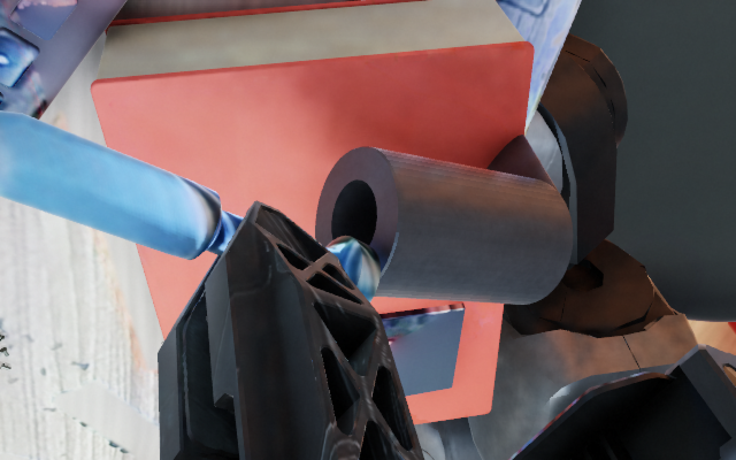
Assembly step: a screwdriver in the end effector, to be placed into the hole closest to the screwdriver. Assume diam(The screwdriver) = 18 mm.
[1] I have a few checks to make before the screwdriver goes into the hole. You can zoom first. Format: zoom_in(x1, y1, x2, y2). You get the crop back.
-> zoom_in(0, 60, 400, 460)
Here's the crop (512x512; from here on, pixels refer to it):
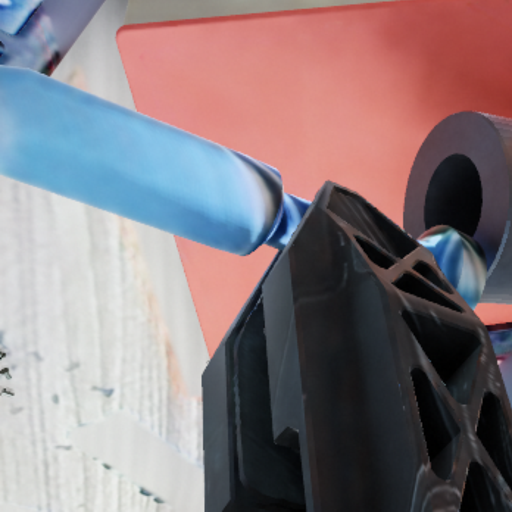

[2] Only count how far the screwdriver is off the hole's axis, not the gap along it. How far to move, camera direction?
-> 6.5 mm away from the camera.

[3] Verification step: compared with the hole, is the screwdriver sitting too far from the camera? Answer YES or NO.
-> NO

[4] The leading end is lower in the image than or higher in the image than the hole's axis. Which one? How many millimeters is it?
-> Lower, 13.9 mm

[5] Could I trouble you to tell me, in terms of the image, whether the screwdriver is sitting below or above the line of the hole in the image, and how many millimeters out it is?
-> Below, 13.9 mm

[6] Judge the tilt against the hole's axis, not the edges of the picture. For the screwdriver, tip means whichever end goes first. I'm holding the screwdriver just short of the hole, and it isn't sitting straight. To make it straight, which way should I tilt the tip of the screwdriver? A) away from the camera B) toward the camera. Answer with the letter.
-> B

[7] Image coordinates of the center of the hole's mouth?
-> (452,205)

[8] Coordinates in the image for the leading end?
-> (453,284)

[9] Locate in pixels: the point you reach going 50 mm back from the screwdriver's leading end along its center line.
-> (187,181)

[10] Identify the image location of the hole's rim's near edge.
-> (482,206)

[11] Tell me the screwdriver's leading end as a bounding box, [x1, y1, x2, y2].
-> [421, 236, 487, 333]

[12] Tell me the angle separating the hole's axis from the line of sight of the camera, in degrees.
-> 56 degrees

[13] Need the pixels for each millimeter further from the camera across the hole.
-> 3.1

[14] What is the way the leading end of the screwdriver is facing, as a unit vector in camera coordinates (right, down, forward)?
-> [0.74, 0.33, 0.58]

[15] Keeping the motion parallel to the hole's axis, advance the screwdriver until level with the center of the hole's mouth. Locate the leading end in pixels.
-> (465,285)

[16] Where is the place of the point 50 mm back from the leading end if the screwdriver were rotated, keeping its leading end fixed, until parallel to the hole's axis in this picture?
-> (163,265)
